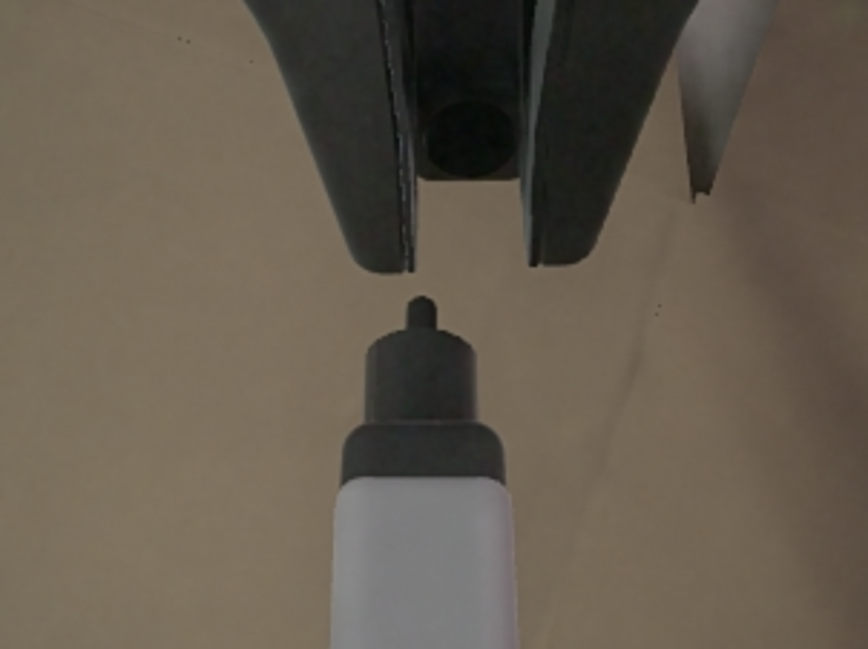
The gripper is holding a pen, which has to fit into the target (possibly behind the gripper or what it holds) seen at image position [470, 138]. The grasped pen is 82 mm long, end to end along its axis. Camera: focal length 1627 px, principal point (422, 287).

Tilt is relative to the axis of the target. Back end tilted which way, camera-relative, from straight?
Toward the camera.

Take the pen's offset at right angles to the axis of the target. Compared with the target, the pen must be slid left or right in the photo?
Right

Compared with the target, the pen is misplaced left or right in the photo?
Left

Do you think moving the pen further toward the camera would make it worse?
Yes
